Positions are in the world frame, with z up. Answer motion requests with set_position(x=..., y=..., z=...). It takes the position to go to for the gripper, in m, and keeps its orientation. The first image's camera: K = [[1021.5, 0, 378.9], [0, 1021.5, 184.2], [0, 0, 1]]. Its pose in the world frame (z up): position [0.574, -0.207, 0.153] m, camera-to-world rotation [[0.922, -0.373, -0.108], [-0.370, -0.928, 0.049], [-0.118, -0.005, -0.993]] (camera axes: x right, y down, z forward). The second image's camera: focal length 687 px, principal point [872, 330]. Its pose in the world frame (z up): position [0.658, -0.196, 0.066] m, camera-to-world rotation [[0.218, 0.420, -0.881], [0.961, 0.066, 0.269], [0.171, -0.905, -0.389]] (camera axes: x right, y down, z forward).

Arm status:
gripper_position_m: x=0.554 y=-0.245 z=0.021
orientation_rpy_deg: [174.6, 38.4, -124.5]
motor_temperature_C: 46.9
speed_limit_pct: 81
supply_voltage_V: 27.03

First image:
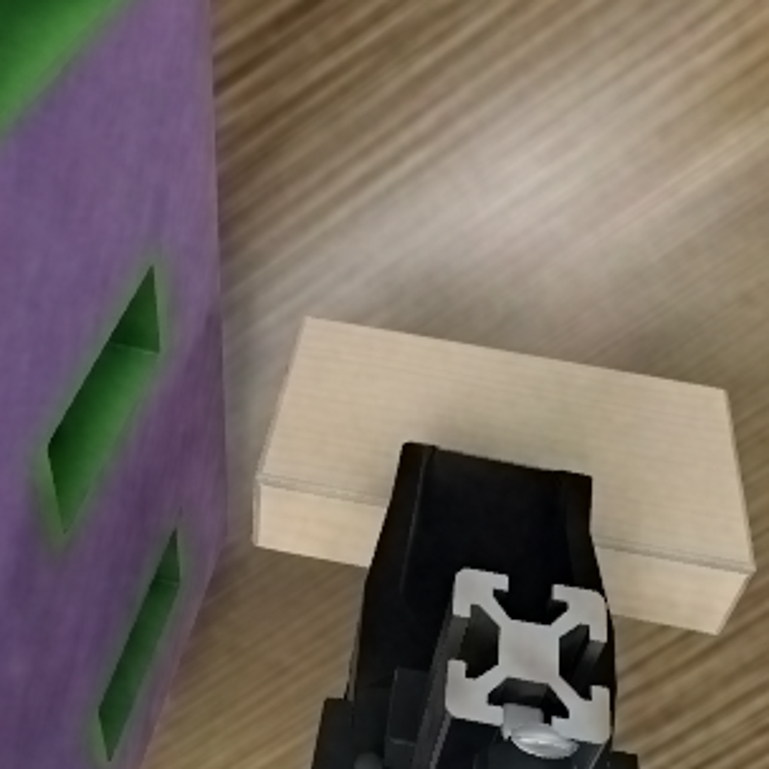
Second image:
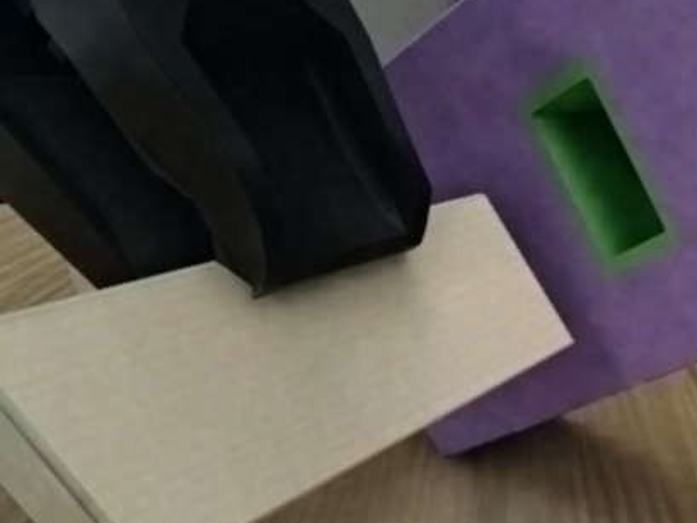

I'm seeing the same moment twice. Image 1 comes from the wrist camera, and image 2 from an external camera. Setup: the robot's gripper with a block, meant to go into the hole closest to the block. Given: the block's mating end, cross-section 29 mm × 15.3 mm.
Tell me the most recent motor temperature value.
46.9 C
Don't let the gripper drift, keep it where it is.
set_position(x=0.554, y=-0.245, z=0.021)
